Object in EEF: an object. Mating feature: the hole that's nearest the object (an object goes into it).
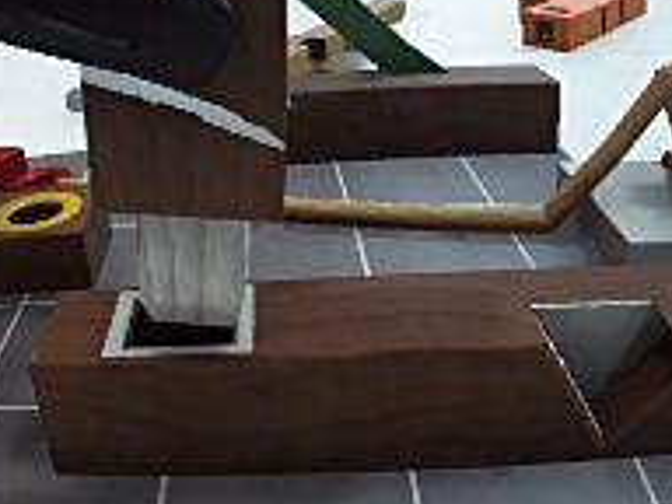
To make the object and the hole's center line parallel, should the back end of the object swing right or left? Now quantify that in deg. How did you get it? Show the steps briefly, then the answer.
Bottom at (195, 307)
20 mm back along its center line: (195, 151)
If it were straight, that would be at (175, 151)
The difference has a component of 19.7 px right
At about 9.0 px/mm, that's 19.7 / 9.0 = 2.2 mm
Its back end leans asin(2.2 / 20) = 6° that way, so its bottom points left
Final answer: left, 6°
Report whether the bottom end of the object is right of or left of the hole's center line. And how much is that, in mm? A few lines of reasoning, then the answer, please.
Bottom at (195, 307), hole at (181, 319)
Gap along the axis ≈ 2.1 mm
Pushed straight in, it lands at (197, 322)
Its miss has a component of 15.3 px right
Scale that way ≈ 8.0 px/mm
Offset = 15.3 / 8.0 = 1.9 mm
Final answer: right, 1.9 mm
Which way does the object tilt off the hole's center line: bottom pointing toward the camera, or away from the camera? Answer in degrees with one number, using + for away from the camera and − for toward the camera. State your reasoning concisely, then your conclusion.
If it were straight, the object would be seen about 60° from end-on
It's seen about 58° from end-on
Its back end leans 60 - 58 = 2° toward the camera, so its bottom points away from the camera
Final answer: 2
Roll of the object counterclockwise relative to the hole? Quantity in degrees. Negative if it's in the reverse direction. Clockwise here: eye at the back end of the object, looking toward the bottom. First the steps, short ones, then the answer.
Across its bottom, its midline runs from (153, 303) to (238, 310)
Matched to the hole, that would run from (153, 305) to (238, 309)
So it's rolled about 3° clockwise
Final answer: -3
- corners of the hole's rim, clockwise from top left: (135, 299), (235, 293), (233, 342), (122, 346)
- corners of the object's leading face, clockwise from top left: (159, 286), (241, 292), (235, 330), (147, 322)
